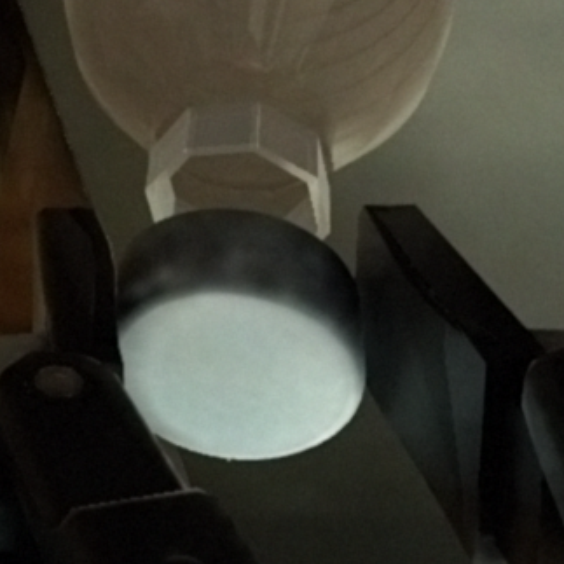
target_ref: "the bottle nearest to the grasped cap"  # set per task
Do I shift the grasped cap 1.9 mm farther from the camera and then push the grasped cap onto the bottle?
Yes. It's already straight, so go ahead.
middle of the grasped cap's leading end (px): [231, 297]
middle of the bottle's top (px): [236, 211]
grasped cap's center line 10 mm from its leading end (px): [229, 360]
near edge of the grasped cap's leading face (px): [236, 205]
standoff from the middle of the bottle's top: 17.6 mm
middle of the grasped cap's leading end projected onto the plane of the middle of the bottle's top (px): [236, 201]
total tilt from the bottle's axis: 1 degree
